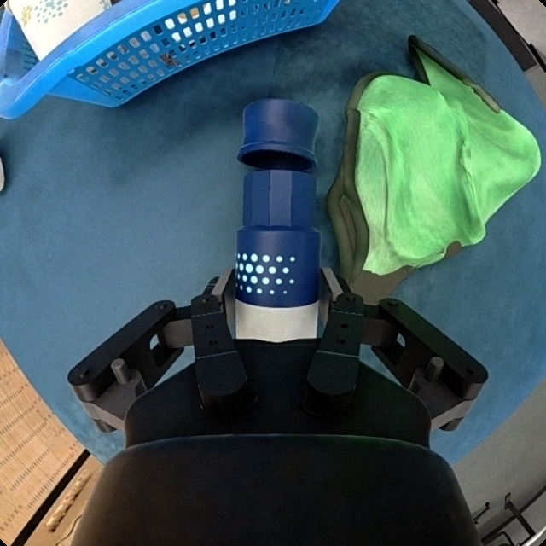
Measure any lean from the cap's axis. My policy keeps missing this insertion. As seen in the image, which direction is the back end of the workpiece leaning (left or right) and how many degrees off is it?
Right, 4.3 degrees

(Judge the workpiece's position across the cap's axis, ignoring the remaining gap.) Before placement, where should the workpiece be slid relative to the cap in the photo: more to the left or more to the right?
It should be slid more to the left.

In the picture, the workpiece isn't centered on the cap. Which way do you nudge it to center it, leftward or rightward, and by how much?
Leftward, 3 mm
